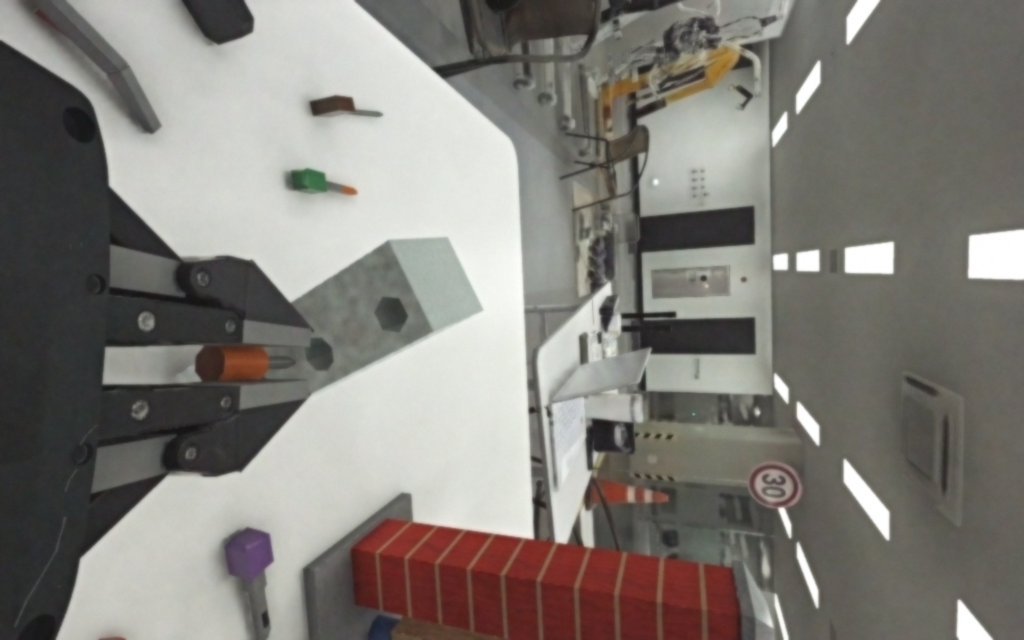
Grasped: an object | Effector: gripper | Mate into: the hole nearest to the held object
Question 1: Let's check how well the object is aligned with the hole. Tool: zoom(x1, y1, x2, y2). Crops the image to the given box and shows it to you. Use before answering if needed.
zoom(190, 290, 370, 470)
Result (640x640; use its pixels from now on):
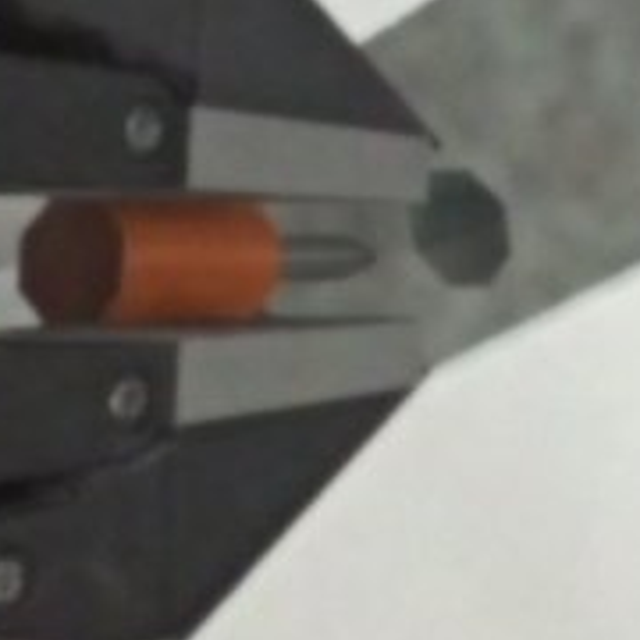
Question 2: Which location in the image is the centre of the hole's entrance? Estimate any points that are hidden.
[459, 228]
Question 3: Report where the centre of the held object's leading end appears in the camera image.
[371, 256]
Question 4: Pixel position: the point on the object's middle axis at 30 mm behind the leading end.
[136, 261]
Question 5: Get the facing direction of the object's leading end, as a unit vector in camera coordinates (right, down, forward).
[0.27, 0.07, 0.96]
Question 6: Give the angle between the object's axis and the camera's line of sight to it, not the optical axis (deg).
41°
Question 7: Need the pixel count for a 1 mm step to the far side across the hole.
7.0
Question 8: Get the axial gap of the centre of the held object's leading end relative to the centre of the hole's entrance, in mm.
4 mm
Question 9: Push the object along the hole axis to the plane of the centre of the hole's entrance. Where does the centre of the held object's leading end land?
[397, 247]
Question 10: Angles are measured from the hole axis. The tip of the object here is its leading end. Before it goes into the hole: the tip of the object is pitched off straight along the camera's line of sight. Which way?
Away from the lens
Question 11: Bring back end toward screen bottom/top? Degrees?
Toward screen bottom, 13°
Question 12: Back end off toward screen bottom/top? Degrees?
Toward screen top, 13°
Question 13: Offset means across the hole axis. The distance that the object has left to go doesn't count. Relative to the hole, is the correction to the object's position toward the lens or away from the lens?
Toward the lens
